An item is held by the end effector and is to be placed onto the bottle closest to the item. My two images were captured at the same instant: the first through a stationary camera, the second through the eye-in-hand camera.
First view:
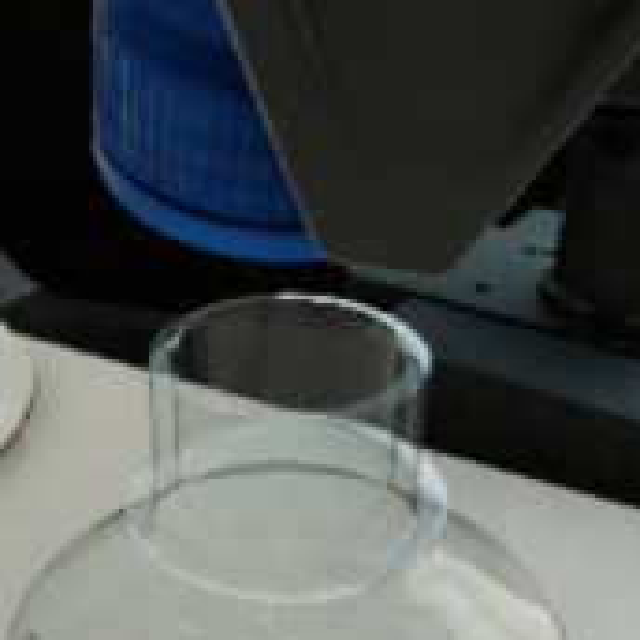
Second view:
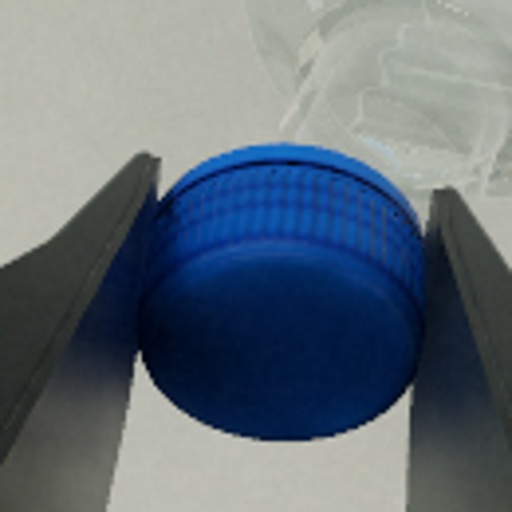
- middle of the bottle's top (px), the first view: (286, 351)
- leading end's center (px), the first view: (270, 147)
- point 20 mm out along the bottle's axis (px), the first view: (289, 143)
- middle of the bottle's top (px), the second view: (375, 172)
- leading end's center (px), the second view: (285, 252)
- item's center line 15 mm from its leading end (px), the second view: (280, 345)
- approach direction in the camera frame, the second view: [0.34, -0.49, 0.80]
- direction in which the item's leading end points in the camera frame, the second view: [0.06, -0.52, 0.85]
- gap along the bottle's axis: 18.0 mm
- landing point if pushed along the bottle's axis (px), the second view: (332, 161)
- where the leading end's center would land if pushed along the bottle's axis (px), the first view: (269, 326)
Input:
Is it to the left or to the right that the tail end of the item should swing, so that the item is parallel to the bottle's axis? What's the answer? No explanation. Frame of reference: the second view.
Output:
left
